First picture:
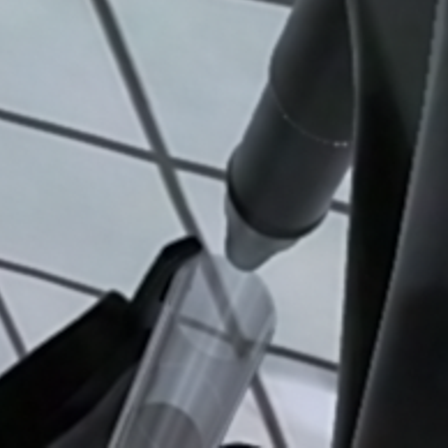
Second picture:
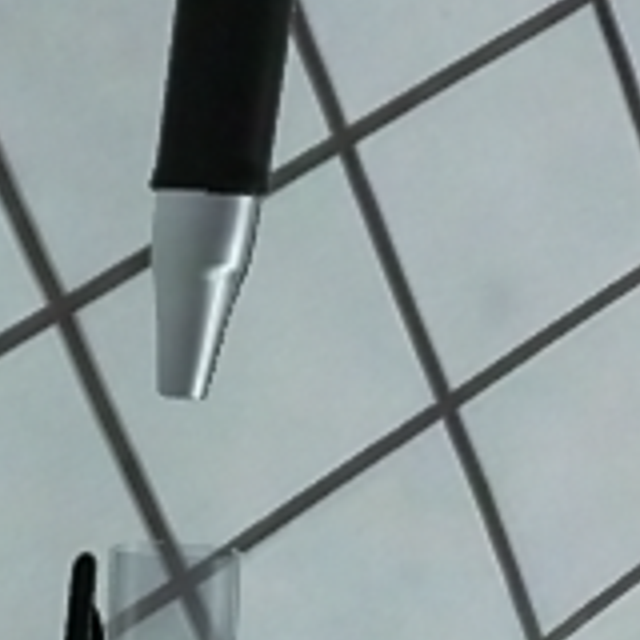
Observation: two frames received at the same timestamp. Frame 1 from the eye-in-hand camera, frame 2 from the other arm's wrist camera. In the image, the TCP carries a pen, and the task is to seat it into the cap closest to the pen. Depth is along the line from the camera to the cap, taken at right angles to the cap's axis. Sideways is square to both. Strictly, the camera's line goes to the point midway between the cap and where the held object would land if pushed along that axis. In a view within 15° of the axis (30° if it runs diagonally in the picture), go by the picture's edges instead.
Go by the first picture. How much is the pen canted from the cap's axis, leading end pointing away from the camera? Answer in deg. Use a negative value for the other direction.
+6
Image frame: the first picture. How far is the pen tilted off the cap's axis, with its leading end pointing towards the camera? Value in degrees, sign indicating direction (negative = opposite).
-6
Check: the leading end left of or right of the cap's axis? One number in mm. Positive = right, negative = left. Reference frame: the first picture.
-0.2
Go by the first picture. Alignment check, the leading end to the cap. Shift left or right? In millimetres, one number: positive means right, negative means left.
+0.2
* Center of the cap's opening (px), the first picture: (222, 308)
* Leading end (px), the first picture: (244, 251)
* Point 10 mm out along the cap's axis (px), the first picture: (243, 258)
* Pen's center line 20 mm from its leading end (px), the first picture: (287, 165)
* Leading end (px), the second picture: (181, 399)
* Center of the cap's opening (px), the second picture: (174, 549)
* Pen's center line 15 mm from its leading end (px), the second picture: (208, 198)
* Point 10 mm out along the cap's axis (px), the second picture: (180, 419)
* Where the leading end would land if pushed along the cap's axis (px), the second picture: (174, 550)
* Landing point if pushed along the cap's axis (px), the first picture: (219, 309)
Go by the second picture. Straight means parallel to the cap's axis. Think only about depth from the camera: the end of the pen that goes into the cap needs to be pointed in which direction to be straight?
Toward the camera
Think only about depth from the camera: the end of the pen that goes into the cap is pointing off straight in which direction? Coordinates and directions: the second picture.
Away from the camera
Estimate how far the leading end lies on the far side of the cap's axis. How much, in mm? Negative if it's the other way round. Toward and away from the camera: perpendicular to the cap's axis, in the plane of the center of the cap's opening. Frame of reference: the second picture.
-0.3
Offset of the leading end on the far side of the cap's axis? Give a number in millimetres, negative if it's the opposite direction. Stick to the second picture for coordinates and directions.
-0.3
